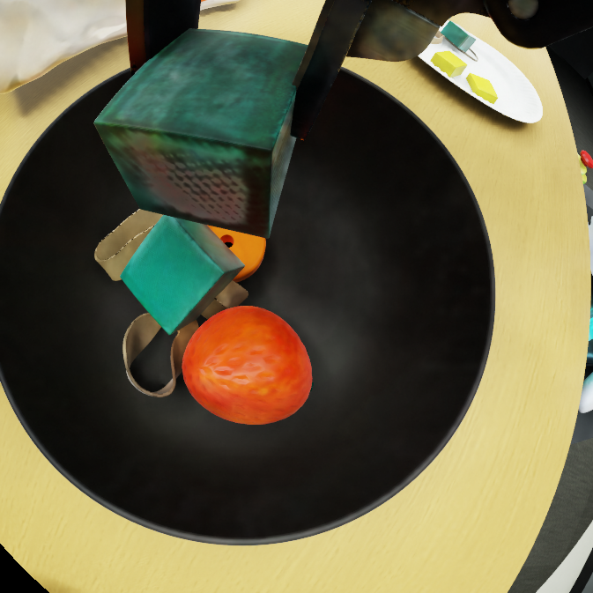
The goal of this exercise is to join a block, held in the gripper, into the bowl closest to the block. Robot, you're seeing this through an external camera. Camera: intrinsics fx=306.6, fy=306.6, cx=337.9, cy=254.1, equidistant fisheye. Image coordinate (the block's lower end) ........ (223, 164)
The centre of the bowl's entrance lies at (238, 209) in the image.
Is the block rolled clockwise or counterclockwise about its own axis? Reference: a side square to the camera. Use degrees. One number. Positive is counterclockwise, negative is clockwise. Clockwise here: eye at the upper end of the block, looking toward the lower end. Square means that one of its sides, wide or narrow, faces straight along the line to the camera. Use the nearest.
-24
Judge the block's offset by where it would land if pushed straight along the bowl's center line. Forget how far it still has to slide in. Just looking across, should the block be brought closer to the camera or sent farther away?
closer
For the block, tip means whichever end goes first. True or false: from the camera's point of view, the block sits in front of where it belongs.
False
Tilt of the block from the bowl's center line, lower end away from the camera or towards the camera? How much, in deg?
towards, 3 degrees
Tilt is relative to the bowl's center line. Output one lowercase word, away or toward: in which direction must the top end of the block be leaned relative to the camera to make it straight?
toward
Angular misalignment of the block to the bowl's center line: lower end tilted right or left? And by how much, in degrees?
right, 2 degrees
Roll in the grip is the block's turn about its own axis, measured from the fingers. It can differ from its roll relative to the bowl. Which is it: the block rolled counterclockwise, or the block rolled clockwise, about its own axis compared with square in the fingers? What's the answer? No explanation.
counterclockwise
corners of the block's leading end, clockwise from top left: (193, 111), (299, 130), (268, 239), (136, 211)
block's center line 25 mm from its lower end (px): (218, 89)
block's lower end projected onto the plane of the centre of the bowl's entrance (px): (223, 175)
